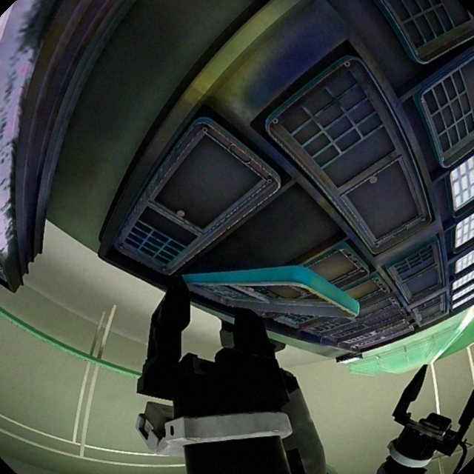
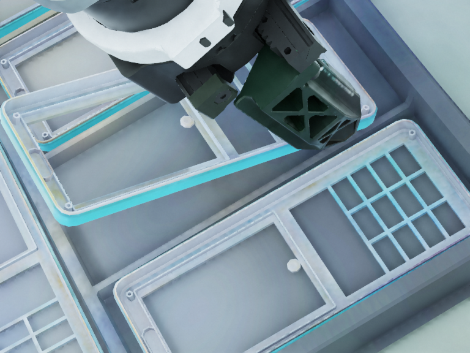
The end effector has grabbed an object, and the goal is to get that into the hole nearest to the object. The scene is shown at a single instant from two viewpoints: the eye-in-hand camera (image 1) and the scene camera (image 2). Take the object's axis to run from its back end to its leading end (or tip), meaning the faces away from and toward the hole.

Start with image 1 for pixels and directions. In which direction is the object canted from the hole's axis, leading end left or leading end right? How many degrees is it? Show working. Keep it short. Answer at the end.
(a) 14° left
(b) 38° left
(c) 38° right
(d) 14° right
Leading end at [247, 288]
10 mm back along its center line: [243, 303]
If it were straight, that would be at [247, 302]
The difference has a component of 4.0 px left
At about 1.62 px/mm, that's 4.0 / 1.62 = 2.5 mm
Its back end leans asin(2.5 / 10) = 14° that way, so its leading end points right
Answer: d
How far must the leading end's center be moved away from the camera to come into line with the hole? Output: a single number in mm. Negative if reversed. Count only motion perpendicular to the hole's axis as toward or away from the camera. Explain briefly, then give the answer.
Image 1: leading end at [247, 288], hole at [249, 262]
Image 2: leading end at [192, 121], hole at [215, 134]
Let g be the gap along the axis, d the offset away from image 1's camera, and s the offset to the right in image 1
s ≈ -0.3 mm
In image 1 it looks 16.2 mm out along the axis: 0.81 g + 0.58 d = 16.2
In image 2 it looks -6.1 mm across the axis (right is positive): 0.59 d - 0.81 s = -6.1
Solving: g = 27.7 mm, d = -10.8 mm
Answer: 10.8
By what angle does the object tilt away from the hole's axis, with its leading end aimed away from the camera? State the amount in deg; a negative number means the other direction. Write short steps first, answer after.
Leading end at [247, 288]
10 mm back along its center line: [243, 303]
If it were straight, that would be at [247, 302]
The difference has a component of 1.9 px away from the camera
At about 0.68 px/mm, that's 1.9 / 0.68 = 2.8 mm
Its back end leans asin(2.8 / 10) = 16° that way, so its leading end points towards the camera
Answer: -16
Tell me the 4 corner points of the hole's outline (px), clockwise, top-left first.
[171, 280], [296, 181], [351, 236], [224, 302]
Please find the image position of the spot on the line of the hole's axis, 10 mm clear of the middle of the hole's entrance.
[248, 274]
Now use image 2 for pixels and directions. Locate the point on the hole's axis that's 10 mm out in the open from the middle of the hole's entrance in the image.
[210, 120]
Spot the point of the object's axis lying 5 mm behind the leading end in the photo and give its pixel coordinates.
[194, 112]
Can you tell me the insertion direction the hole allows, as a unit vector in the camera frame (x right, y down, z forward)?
[0.16, 0.47, 0.87]
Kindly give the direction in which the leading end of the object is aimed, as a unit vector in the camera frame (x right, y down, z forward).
[-0.17, 0.63, 0.76]
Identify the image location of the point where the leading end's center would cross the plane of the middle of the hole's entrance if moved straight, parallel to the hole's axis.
[206, 158]
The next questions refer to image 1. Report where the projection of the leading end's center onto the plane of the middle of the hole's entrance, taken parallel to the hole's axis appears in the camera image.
[249, 253]
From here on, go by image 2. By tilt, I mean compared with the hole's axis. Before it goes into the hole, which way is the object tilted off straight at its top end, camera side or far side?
Far side
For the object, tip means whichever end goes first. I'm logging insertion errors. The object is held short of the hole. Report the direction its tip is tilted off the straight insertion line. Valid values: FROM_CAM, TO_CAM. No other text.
TO_CAM
